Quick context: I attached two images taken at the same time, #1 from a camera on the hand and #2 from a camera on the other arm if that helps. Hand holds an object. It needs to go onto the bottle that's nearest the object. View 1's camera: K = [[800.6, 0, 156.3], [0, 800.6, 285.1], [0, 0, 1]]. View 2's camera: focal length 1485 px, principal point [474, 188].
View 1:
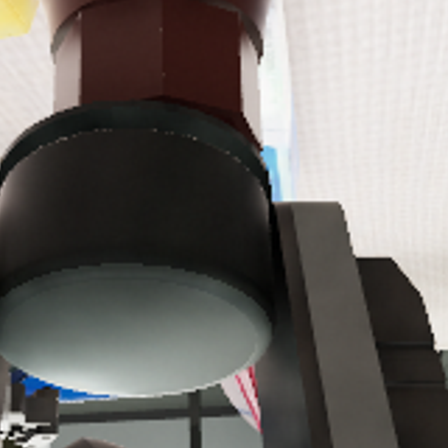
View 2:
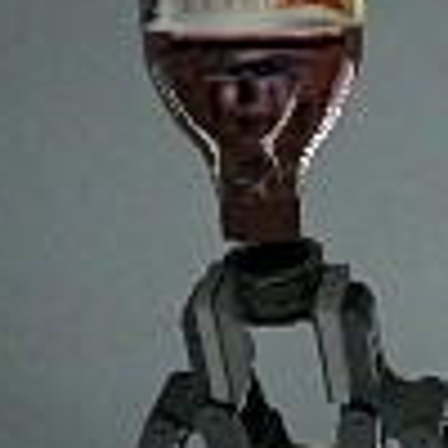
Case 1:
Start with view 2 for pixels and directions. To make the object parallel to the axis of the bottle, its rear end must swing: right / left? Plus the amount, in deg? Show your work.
Leading end at [272, 256]
10 mm back along its center line: [277, 286]
If it were straight, that would be at [273, 289]
The difference has a component of 3.2 px right
At about 3.45 px/mm, that's 3.2 / 3.45 = 0.9 mm
Its rear end leans asin(0.9 / 10) = 5° that way, so its leading end points left
Answer: 5° left
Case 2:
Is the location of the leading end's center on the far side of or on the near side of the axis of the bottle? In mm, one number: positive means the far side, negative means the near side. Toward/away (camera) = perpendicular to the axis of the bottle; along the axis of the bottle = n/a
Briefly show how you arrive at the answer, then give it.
View 2: leading end at [272, 256], bottle at [260, 235]
View 1: leading end at [133, 196], bottle at [158, 149]
Let g be the gap along the axis, d the offset away from view 2's camera, and s the offset to the right in view 2
s ≈ 3.2 mm
In view 2 it looks 6.3 mm out along the axis: 0.98 g - 0.19 d = 6.3
In view 1 it looks -2.7 mm across the axis (right is positive): 0.33 d - 0.94 s = -2.7
Solving: g = 6.6 mm, d = 0.9 mm
Answer: 0.9
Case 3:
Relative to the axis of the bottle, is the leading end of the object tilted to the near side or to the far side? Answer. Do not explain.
Near side
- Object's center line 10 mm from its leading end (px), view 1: [131, 274]
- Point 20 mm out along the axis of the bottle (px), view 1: [160, 320]
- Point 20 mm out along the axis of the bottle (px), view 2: [263, 302]
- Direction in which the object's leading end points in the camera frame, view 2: [-0.07, -0.92, -0.38]
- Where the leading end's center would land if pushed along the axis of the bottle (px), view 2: [271, 234]
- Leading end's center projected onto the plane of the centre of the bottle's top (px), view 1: [133, 142]
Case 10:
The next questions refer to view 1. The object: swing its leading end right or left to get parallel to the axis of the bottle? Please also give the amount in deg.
1° left
